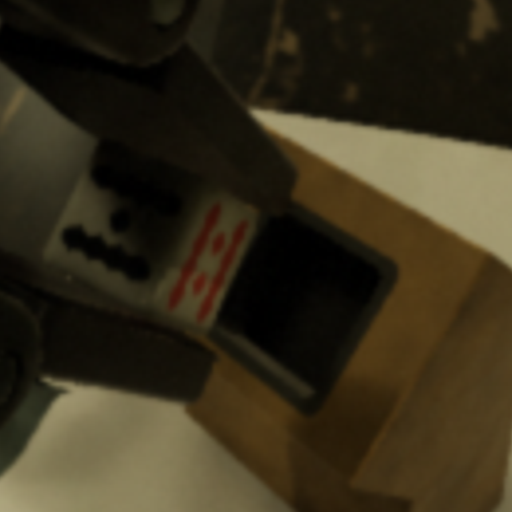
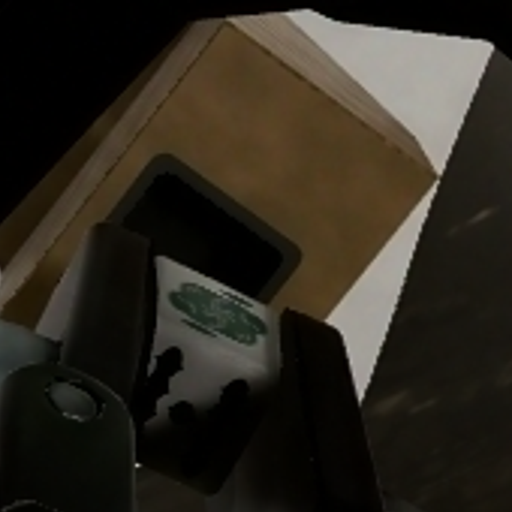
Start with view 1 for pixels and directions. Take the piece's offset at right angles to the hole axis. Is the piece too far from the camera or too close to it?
Too far from the camera, by 1.5 mm.

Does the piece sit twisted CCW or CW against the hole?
It sits twisted 9° CCW.

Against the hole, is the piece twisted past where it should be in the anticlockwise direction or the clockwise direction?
anticlockwise

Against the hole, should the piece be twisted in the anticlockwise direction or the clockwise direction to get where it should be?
clockwise

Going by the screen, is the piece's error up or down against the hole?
The error is down on the screen.

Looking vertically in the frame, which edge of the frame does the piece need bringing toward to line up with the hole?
The top edge

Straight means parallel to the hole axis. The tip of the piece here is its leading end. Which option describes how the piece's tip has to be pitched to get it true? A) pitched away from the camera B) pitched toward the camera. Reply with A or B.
B
